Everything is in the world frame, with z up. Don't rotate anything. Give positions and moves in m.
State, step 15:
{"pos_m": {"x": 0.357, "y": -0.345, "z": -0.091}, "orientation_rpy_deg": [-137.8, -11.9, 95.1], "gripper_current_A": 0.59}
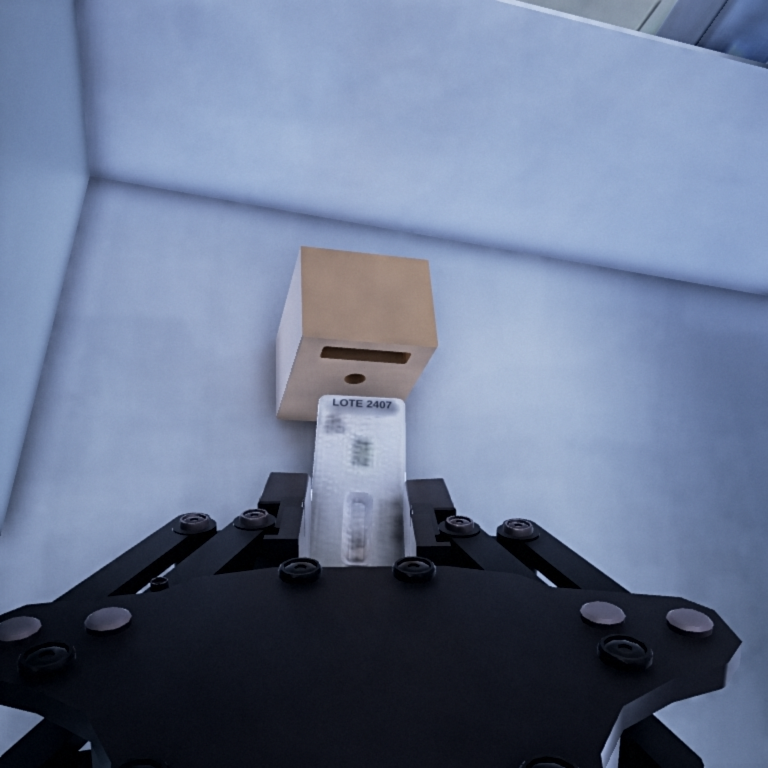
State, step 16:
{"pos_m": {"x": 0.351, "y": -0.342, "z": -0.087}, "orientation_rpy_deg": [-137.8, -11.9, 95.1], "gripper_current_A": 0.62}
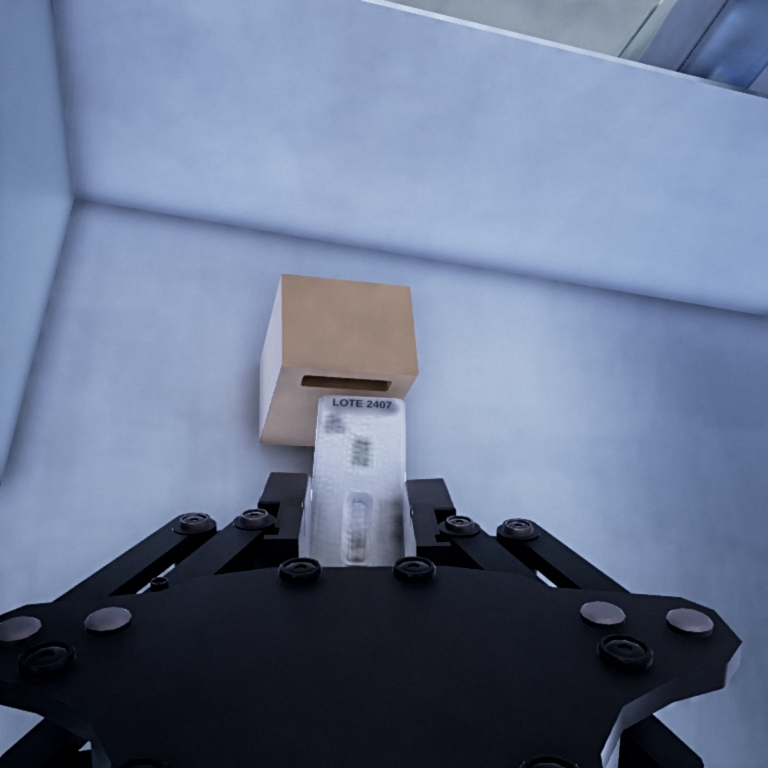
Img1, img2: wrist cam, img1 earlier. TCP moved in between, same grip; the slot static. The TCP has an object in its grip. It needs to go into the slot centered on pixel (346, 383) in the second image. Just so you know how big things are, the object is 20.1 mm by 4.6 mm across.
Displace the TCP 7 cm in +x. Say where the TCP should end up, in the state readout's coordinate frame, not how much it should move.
{"x": 0.421, "y": -0.342, "z": -0.087}
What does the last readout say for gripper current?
0.62 A
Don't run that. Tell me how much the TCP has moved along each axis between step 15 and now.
{"x": -0.006, "y": 0.003, "z": 0.004}
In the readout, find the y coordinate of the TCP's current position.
-0.342
